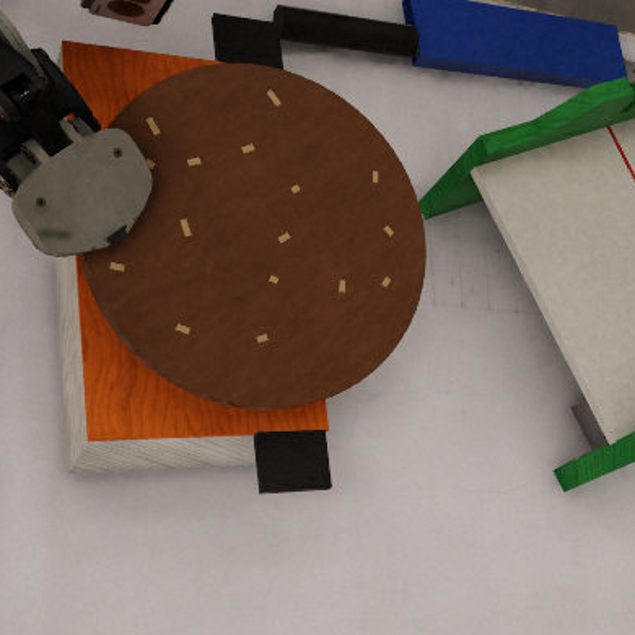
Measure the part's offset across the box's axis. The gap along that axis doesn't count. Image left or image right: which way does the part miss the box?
Image right
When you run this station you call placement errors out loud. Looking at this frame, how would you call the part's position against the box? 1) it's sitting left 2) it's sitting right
2
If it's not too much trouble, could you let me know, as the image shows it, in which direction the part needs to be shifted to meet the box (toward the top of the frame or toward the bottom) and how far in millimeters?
Toward the top of the frame, 10 mm
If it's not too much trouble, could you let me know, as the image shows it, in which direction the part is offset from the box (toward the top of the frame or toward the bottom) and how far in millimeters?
Toward the bottom of the frame, 10 mm
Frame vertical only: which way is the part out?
Toward the bottom
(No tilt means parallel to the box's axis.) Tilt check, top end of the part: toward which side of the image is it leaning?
Right
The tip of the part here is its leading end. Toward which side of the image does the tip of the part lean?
Left
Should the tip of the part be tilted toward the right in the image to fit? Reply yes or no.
yes
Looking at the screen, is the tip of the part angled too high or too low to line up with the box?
Too high
